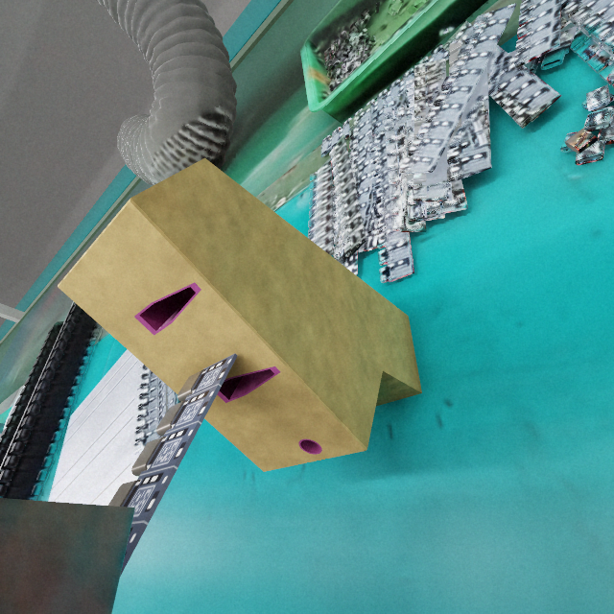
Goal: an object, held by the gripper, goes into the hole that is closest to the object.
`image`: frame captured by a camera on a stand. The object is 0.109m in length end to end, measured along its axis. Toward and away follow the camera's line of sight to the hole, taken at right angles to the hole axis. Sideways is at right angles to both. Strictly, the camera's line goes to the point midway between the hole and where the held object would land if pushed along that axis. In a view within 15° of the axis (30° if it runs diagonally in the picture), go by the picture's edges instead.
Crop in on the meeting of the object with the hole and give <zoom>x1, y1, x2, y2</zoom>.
<zoom>40, 270, 310, 540</zoom>
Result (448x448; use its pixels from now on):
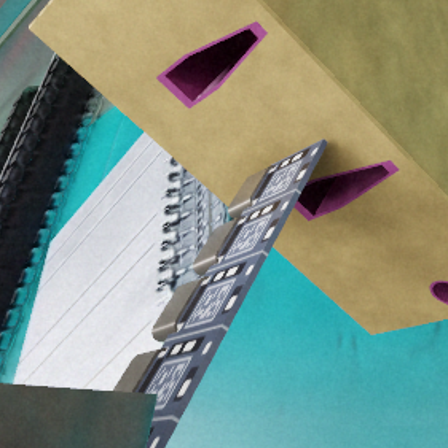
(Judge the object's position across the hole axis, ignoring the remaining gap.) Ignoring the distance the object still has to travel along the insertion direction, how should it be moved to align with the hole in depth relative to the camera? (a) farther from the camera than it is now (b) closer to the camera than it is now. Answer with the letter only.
a
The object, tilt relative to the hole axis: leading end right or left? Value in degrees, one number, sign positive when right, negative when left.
-4
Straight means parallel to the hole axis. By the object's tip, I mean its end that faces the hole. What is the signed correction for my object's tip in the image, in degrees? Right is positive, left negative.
4°
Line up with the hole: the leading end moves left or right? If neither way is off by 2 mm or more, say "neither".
Right
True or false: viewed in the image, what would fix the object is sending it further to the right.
True
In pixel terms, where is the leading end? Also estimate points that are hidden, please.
[290, 157]
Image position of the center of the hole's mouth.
[341, 187]
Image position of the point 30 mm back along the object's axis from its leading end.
[198, 319]
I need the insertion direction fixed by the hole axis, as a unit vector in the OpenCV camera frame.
[0.29, -0.57, 0.77]
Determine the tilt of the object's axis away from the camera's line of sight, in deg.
55 degrees
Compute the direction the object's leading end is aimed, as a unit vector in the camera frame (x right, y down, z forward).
[0.24, -0.62, 0.75]
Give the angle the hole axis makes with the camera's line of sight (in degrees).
54 degrees
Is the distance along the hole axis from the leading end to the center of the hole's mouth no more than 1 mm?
Yes
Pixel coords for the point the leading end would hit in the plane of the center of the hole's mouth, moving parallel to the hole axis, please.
[292, 155]
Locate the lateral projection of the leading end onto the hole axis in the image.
[339, 190]
